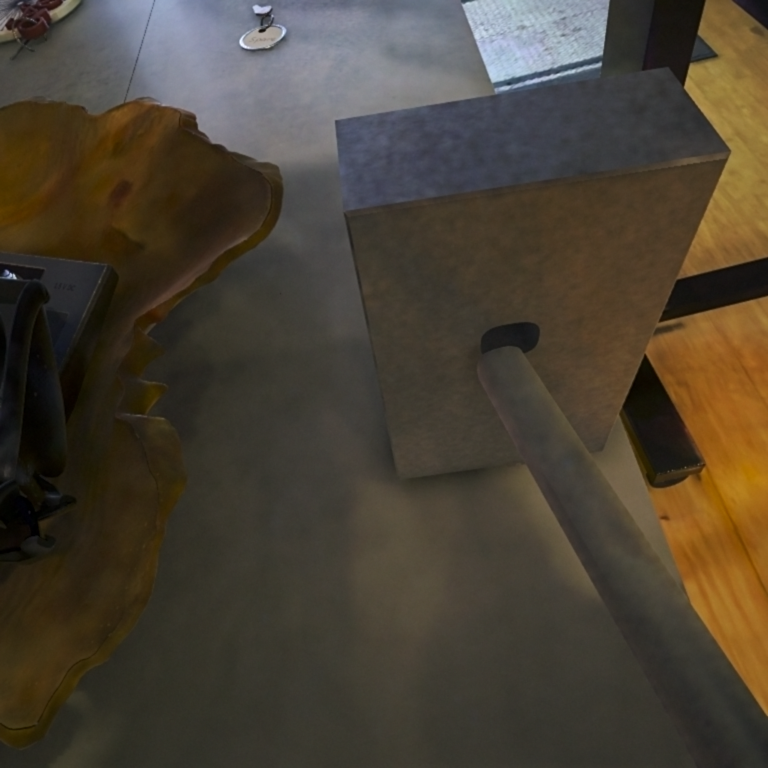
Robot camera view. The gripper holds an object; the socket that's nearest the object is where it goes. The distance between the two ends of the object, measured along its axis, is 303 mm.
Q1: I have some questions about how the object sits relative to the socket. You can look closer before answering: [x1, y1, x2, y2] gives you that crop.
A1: [380, 270, 600, 490]
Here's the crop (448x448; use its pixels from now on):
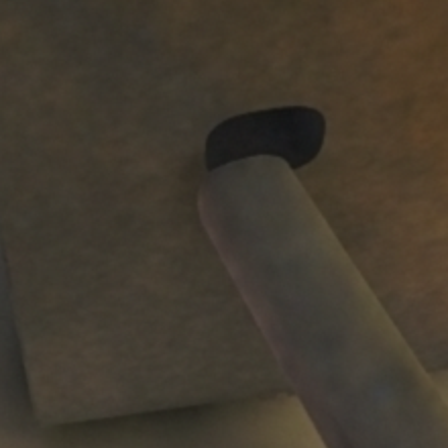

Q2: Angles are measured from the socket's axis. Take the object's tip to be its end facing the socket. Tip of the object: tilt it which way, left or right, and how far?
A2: 10.9° to the right

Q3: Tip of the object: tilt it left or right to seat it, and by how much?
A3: Right by 10.9°

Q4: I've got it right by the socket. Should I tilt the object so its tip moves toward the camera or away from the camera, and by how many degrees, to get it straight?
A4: Tip toward the camera, 13.0°

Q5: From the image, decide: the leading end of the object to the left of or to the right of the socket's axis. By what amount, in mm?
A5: left, 3.7 mm

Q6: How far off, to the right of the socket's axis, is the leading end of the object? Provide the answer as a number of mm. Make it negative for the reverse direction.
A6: -3.7

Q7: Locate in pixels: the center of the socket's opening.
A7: (264,144)

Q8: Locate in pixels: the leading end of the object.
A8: (241,187)

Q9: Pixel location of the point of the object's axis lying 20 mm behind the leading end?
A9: (313,307)

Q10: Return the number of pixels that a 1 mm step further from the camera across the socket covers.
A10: 5.3

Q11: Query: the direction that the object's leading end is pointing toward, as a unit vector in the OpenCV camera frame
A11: [-0.20, -0.62, 0.76]

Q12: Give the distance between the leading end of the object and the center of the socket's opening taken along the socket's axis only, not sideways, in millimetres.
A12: 5.3 mm

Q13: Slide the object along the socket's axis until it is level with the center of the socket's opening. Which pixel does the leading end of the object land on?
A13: (230,150)

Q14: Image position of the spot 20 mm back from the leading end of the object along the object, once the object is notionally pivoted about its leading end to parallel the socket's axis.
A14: (283,344)
